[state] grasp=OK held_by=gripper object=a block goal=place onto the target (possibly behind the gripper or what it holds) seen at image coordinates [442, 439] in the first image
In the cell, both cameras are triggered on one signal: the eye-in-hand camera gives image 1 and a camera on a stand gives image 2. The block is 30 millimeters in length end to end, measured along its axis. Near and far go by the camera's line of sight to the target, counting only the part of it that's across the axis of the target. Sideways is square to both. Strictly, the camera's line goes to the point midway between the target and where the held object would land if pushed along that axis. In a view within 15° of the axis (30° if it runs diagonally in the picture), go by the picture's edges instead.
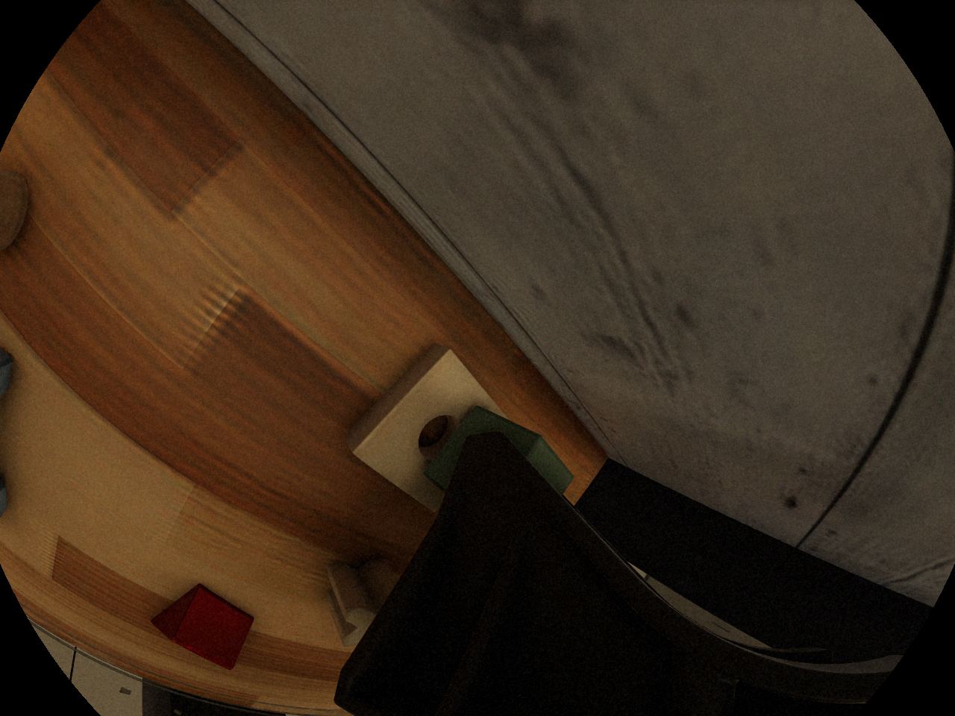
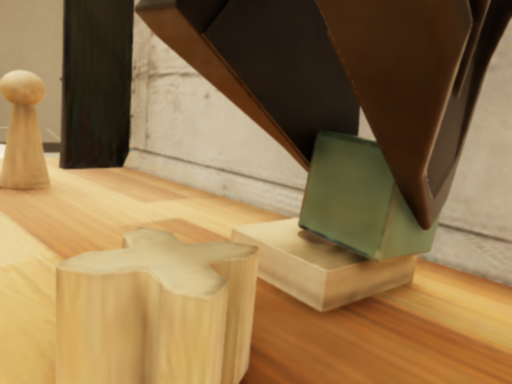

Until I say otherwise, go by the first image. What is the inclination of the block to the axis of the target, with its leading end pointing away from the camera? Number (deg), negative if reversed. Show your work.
Leading end at [472, 458]
10 mm back along its center line: [490, 470]
If it were straight, that would be at [488, 471]
The difference has a component of 1.3 px away from the camera
At about 2.1 px/mm, that's 1.3 / 2.1 = 0.6 mm
Its tail end leans asin(0.6 / 10) = 3° that way, so its leading end points toward the camera
Final answer: -3
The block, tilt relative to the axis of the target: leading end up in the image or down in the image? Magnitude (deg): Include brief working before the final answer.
Leading end at [472, 458]
10 mm back along its center line: [490, 470]
If it were straight, that would be at [488, 471]
The difference has a component of 2.1 px up in the image
At about 3.04 px/mm, that's 2.1 / 3.04 = 0.7 mm
Its tail end leans asin(0.7 / 10) = 4° that way, so its leading end points down in the image
Final answer: 4° down
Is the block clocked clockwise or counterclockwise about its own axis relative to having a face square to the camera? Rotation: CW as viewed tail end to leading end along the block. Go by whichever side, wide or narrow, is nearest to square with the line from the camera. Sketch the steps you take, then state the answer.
Across its leading end, its midline runs from [446, 491] to [496, 425]
Square to the camera, that would run from [448, 492] to [495, 424]
So it's rolled about 5° clockwise
Final answer: clockwise
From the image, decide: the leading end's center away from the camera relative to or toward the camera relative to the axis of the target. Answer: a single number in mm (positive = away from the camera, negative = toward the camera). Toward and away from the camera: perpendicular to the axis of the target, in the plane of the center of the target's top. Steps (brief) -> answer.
The first image: leading end at [472, 458], target at [442, 439]
The second image: leading end at [363, 240], target at [324, 236]
Let g be the gap along the axis, d the offset away from the first image's camera, and s the offset downward in the first image
s ≈ -1.4 mm
In the first image it looks 12.2 mm out along the axis: 0.61 g + 0.79 d + 0.01 s = 12.2
In the second image it looks 0.4 mm out along the axis: 0.96 g - 0.17 d - 0.22 s = 0.4
Solving: g = 2.5 mm, d = 13.5 mm
Final answer: 13.5
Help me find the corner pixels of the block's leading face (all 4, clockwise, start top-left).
[475, 402], [515, 444], [468, 506], [419, 473]
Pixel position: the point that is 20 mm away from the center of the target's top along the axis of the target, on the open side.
[474, 466]
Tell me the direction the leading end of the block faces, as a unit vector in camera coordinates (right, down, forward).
[-0.61, -0.20, 0.76]
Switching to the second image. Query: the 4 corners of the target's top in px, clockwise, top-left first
[230, 226], [320, 214], [420, 246], [329, 271]
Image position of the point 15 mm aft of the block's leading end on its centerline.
[374, 192]
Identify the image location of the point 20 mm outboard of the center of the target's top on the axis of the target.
[331, 175]
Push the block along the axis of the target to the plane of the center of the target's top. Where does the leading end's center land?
[361, 248]
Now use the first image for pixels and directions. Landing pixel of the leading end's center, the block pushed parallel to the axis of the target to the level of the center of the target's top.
[468, 455]
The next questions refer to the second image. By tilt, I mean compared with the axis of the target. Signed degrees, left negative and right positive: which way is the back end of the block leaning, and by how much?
+5°
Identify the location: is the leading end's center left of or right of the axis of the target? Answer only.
right
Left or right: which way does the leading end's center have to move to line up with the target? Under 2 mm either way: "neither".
left
